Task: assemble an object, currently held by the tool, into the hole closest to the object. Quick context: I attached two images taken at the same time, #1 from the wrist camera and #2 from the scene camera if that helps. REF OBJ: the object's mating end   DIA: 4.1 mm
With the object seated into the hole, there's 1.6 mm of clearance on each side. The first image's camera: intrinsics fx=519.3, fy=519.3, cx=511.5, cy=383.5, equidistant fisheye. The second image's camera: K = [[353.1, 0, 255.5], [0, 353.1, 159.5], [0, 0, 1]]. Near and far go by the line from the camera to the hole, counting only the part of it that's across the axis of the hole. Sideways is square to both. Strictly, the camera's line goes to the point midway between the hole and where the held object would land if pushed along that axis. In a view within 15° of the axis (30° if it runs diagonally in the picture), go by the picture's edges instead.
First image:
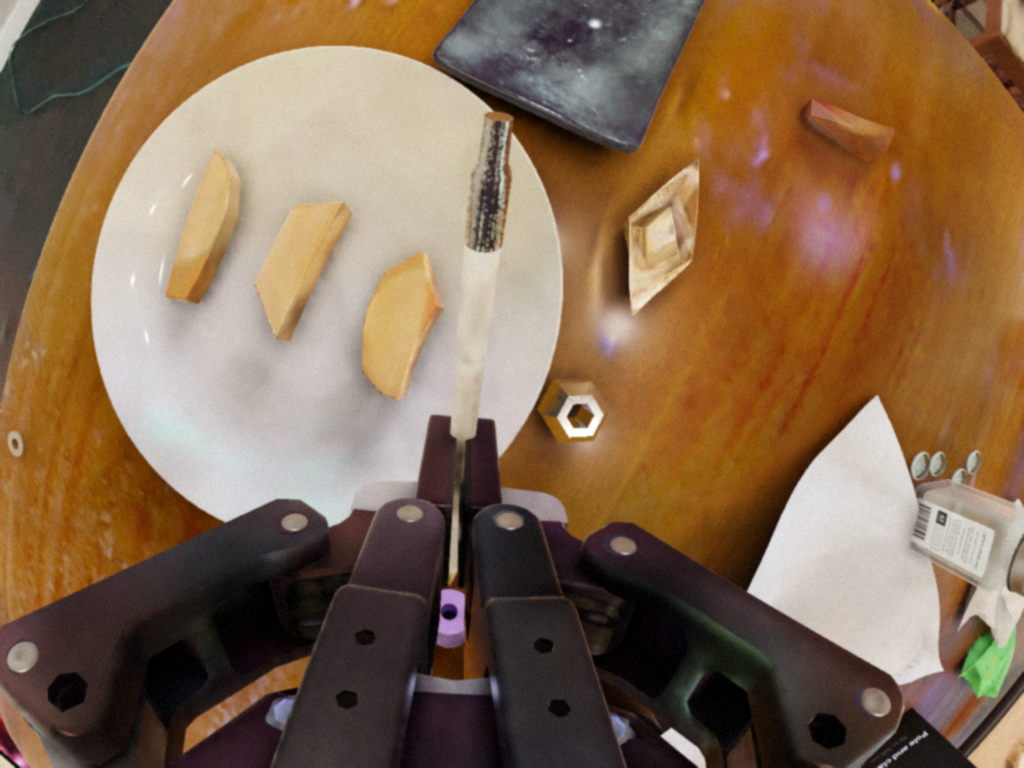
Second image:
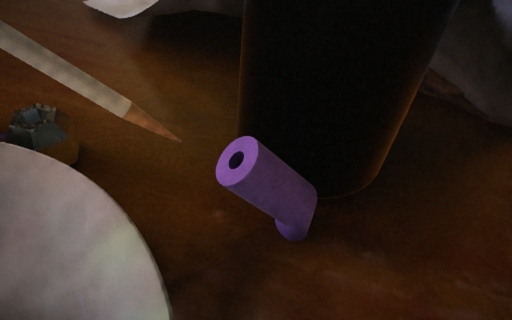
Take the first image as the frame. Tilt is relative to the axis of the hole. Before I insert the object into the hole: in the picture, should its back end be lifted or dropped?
Dropped

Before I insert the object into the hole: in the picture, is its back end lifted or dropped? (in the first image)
Lifted

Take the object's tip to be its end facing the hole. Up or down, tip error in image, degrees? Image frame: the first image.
Down 4°

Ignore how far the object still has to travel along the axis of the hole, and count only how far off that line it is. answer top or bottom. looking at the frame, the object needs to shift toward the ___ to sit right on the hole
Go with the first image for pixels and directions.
bottom

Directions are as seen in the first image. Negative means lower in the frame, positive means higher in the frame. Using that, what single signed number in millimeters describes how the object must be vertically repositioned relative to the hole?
-6.8 mm

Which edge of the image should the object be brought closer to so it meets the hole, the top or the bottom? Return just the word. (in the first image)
bottom
